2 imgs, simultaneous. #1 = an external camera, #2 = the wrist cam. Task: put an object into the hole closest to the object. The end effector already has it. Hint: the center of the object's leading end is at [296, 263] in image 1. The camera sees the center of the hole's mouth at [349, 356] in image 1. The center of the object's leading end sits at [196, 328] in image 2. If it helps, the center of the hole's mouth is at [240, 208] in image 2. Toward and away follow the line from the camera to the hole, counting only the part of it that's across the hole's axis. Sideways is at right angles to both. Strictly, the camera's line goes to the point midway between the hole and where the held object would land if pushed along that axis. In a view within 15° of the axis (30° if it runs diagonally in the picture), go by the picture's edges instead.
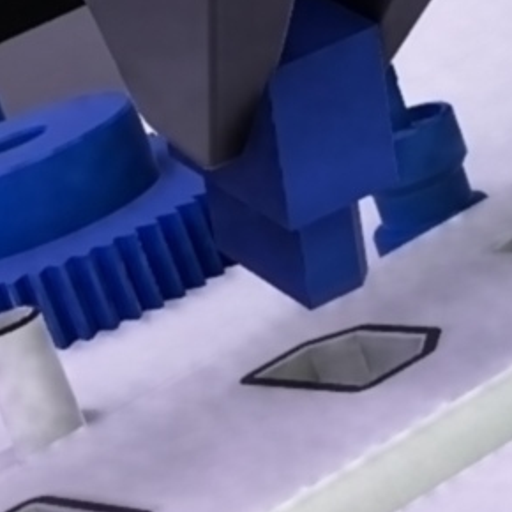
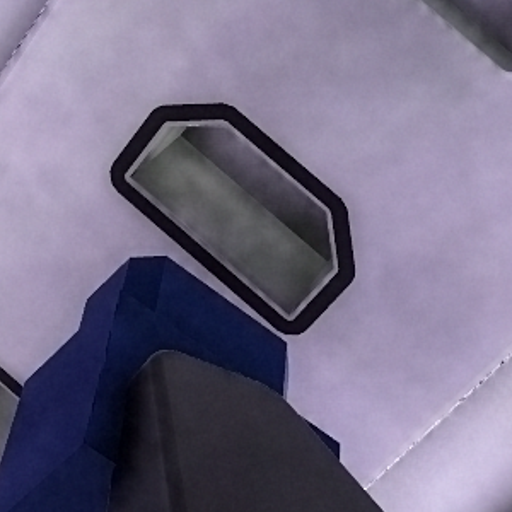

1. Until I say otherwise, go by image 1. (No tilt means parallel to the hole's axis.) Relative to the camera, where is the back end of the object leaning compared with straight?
Toward the camera
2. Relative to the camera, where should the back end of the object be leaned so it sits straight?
Away from the camera
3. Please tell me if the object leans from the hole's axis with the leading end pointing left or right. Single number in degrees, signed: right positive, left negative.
-10
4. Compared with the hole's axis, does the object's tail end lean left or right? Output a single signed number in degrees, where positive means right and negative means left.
10
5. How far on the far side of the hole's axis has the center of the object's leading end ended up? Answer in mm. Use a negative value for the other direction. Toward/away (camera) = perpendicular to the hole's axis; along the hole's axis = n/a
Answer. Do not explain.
-5.4
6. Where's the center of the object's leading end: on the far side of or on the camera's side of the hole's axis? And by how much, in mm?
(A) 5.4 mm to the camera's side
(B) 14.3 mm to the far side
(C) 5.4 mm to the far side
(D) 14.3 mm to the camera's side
A
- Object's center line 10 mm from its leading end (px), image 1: [282, 170]
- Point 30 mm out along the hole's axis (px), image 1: [243, 70]
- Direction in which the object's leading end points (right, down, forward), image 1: [0.14, 0.80, 0.59]
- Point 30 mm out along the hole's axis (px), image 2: [92, 368]
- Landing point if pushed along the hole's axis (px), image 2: [246, 268]
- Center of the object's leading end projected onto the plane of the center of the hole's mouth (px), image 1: [339, 377]
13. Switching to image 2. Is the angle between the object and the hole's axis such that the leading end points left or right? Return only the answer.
Left
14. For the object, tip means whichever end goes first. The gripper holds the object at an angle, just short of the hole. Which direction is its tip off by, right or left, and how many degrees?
Left, 19 degrees
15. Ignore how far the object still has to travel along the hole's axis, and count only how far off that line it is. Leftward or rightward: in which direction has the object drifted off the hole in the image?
Rightward
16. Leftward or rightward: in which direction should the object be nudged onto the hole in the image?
Leftward
